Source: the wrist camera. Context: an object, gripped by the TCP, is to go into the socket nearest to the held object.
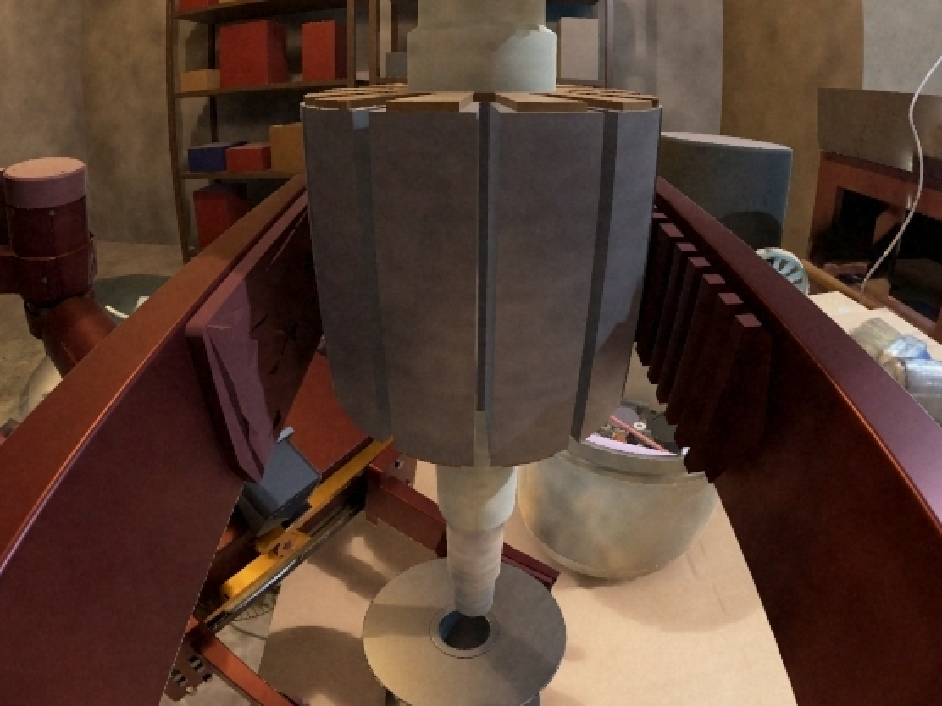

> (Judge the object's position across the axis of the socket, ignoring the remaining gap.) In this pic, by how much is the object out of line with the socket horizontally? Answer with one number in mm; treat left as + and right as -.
-2 mm
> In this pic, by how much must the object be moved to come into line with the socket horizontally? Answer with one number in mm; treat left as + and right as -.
+2 mm
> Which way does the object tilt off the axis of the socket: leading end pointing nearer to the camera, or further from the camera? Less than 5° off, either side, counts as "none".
none
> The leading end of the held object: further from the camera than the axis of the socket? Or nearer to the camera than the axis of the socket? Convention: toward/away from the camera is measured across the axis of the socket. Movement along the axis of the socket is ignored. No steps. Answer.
Further
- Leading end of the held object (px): [473, 602]
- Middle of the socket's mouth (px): [464, 629]
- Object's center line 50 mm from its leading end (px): [476, 485]
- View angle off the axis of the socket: 28°
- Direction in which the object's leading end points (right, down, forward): [0.00, 0.94, 0.33]
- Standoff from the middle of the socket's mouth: 11 mm
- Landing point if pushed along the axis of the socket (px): [472, 621]
